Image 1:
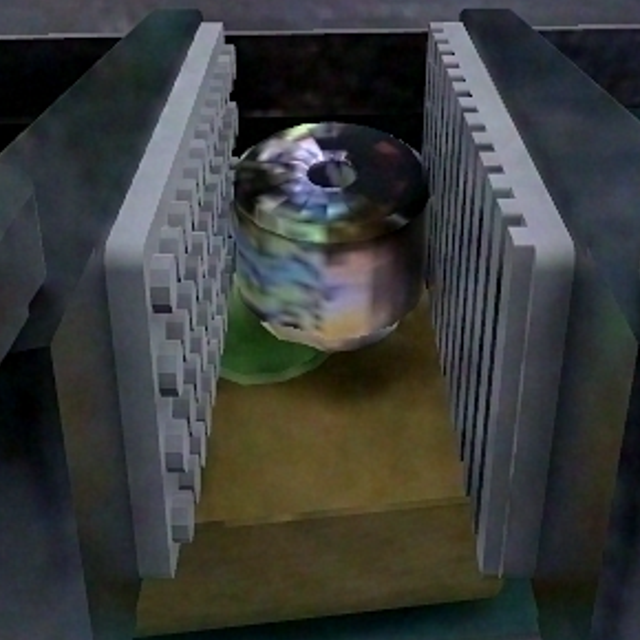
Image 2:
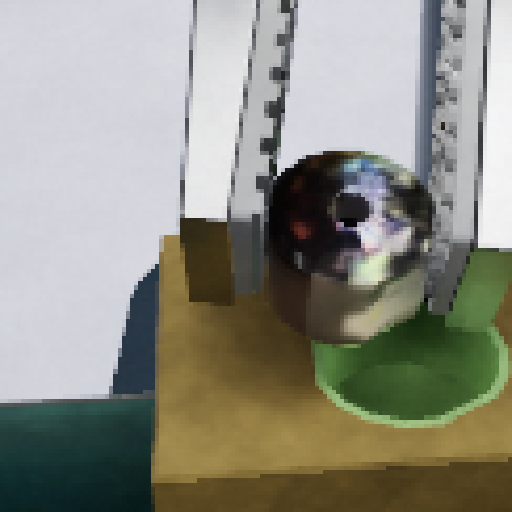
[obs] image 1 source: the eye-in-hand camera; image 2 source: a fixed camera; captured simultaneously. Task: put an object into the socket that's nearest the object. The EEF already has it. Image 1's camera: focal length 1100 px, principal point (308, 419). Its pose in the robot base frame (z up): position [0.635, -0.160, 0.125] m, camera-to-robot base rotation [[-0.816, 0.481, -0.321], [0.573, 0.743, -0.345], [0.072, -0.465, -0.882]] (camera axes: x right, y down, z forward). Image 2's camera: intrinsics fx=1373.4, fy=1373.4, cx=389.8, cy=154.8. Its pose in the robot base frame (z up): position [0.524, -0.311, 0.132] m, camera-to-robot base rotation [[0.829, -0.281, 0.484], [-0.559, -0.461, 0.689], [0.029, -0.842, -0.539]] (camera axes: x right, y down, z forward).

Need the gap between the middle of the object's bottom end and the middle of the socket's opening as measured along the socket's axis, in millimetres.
4 mm

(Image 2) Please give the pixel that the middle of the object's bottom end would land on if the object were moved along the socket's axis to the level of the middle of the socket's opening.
(339, 326)

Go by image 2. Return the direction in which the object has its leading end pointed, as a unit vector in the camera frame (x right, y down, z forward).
[-0.10, 0.66, 0.74]

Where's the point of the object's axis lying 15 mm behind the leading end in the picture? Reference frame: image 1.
(331, 188)

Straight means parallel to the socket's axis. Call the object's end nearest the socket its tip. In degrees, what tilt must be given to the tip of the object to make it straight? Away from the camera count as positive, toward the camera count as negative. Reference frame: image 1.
+15°

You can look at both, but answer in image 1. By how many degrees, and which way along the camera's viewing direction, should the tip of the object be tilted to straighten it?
15° away from the camera

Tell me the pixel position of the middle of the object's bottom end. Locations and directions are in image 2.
(340, 299)

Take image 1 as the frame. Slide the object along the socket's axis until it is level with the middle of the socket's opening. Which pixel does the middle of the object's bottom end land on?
(326, 332)

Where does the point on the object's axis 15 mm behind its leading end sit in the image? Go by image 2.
(350, 218)

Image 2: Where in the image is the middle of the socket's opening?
(409, 356)

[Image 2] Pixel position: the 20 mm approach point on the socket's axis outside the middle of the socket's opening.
(415, 214)

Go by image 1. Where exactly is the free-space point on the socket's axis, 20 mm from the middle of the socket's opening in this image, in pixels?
(255, 165)

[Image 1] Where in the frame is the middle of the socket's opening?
(250, 290)

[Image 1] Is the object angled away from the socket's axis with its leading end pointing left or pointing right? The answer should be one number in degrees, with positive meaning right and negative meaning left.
6

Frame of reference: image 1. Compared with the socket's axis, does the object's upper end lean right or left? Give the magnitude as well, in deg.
Left, 6°

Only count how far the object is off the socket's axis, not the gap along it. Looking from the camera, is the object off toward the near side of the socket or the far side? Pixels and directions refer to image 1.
Near side

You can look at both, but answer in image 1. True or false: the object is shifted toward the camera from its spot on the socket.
True

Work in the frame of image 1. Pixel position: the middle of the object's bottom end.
(330, 311)

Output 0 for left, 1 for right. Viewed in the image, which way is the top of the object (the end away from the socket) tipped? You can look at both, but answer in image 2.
1
